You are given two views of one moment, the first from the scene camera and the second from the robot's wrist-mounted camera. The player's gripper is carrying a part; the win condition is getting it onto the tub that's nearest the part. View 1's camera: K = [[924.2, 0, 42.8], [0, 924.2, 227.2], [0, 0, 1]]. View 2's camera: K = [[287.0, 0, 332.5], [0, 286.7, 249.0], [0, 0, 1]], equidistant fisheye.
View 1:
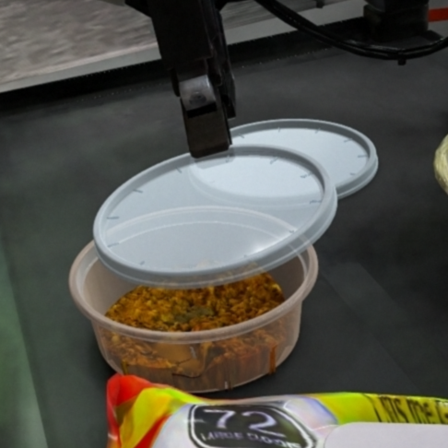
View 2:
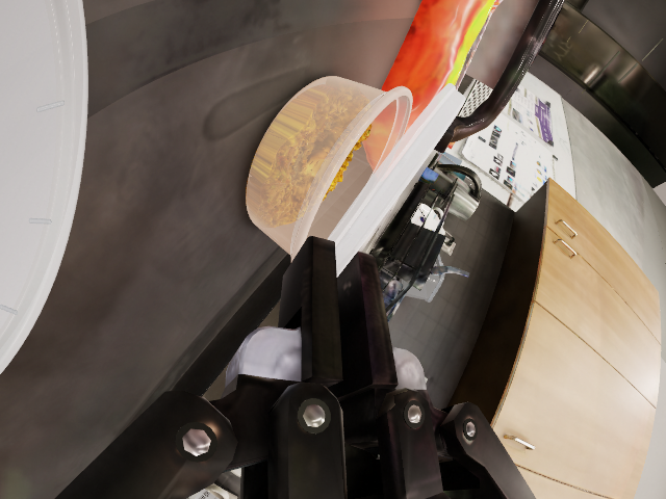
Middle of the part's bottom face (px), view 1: [211, 216]
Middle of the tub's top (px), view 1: [189, 262]
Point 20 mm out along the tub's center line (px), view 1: [185, 226]
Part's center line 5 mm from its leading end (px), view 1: [209, 207]
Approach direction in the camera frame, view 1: [0.17, 0.87, 0.46]
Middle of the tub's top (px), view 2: [361, 187]
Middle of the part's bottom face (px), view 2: [371, 195]
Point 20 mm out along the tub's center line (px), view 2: [392, 206]
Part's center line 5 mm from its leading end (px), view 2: [380, 202]
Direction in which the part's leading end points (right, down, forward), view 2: [-0.80, -0.60, 0.04]
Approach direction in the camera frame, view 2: [-0.83, -0.54, 0.15]
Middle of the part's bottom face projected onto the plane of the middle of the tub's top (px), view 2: [351, 183]
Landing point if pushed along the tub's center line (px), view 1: [213, 235]

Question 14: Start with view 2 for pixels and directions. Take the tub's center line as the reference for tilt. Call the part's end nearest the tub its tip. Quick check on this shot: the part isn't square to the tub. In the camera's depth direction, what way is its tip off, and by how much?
Toward the camera, 6°

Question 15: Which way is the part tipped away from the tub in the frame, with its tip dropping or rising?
rising

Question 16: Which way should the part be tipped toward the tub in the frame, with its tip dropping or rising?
dropping

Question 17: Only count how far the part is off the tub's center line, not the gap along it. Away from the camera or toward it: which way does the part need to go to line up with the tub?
away
